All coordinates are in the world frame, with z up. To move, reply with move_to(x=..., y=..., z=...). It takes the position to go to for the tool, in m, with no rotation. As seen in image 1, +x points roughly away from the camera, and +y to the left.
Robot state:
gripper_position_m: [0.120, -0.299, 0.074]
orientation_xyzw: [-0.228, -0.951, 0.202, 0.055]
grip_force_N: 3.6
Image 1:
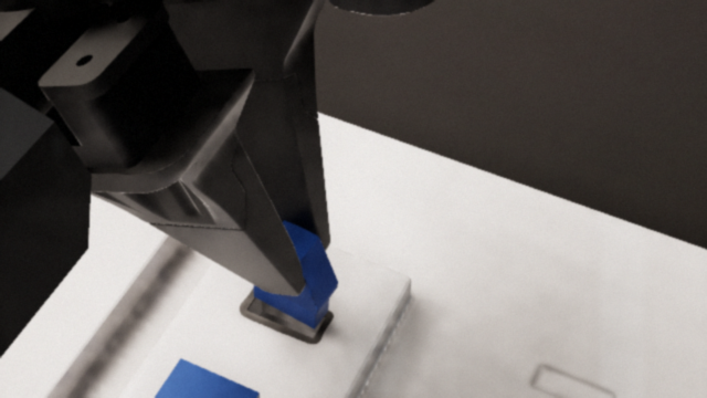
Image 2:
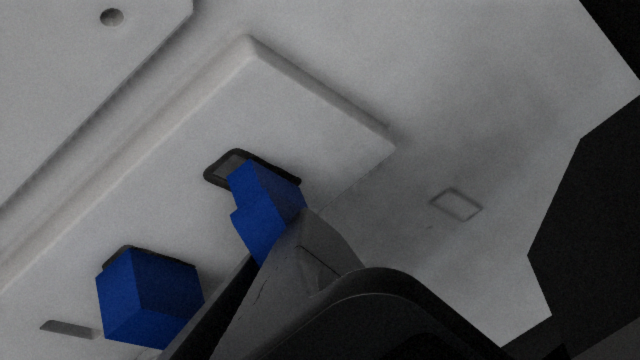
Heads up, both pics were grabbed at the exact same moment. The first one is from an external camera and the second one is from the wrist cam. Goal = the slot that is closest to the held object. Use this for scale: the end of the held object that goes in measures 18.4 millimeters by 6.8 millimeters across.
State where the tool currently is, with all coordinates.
[0.120, -0.299, 0.074]
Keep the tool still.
move_to(x=0.120, y=-0.299, z=0.074)
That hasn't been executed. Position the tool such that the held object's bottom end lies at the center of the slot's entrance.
move_to(x=0.119, y=-0.298, z=0.072)
